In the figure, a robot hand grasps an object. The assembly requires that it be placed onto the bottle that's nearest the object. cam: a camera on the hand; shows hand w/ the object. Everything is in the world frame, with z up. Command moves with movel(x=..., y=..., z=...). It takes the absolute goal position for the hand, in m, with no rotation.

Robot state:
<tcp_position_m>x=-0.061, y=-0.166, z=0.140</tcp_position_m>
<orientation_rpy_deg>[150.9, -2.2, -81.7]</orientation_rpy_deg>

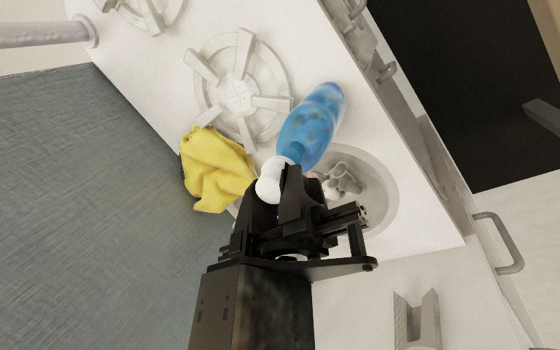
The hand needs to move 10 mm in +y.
movel(x=-0.061, y=-0.156, z=0.140)
